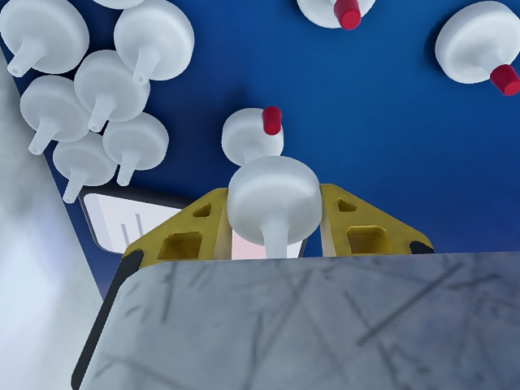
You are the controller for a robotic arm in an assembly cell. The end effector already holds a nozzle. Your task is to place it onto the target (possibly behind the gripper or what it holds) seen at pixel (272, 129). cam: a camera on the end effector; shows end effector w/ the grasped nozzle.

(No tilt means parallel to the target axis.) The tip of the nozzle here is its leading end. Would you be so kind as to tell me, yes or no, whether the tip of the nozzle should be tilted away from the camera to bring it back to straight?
No

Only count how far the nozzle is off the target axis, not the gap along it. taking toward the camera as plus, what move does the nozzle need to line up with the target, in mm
+1.5 mm

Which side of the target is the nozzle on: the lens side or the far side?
the far side

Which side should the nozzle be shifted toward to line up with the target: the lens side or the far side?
the lens side
